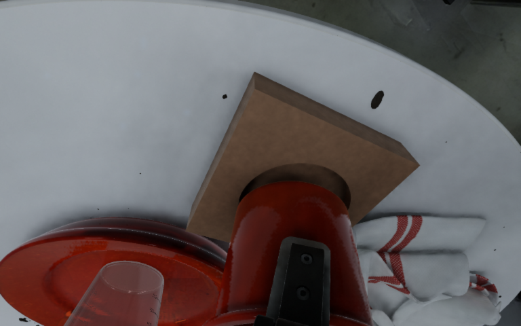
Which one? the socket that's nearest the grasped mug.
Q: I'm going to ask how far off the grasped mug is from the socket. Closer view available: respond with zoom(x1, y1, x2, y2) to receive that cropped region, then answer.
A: zoom(160, 76, 410, 326)
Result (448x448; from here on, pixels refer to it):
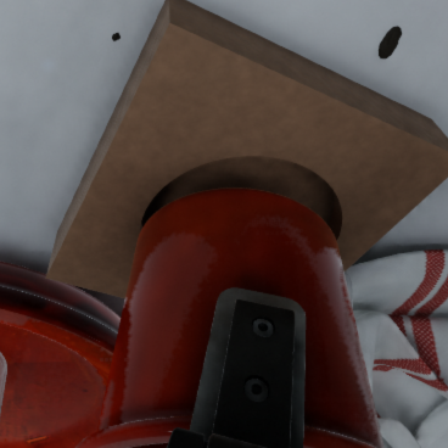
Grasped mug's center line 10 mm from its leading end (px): (234, 272)
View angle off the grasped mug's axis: 53.3°
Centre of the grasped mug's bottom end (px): (234, 251)
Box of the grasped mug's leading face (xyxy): [141, 184, 332, 302]
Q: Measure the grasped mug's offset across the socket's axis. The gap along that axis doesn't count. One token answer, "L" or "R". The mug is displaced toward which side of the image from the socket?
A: L
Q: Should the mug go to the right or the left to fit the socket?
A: It should go to the right.
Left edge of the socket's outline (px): (142, 250)
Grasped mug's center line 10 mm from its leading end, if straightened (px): (238, 271)
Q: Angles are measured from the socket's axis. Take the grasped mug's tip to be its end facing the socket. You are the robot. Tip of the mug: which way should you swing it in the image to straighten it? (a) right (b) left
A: b
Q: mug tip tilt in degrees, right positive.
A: 7.2
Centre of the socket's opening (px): (240, 235)
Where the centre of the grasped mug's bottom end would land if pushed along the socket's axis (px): (232, 238)
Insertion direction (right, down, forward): [-0.03, -0.61, 0.79]
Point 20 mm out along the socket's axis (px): (247, 274)
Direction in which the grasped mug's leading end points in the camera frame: [0.09, -0.66, 0.75]
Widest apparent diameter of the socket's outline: 203 px
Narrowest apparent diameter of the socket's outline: 137 px
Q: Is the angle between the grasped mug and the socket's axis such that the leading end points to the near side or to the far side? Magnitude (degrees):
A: Near side, 2.6°
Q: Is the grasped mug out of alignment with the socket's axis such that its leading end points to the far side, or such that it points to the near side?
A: Near side
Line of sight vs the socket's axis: 48.4°
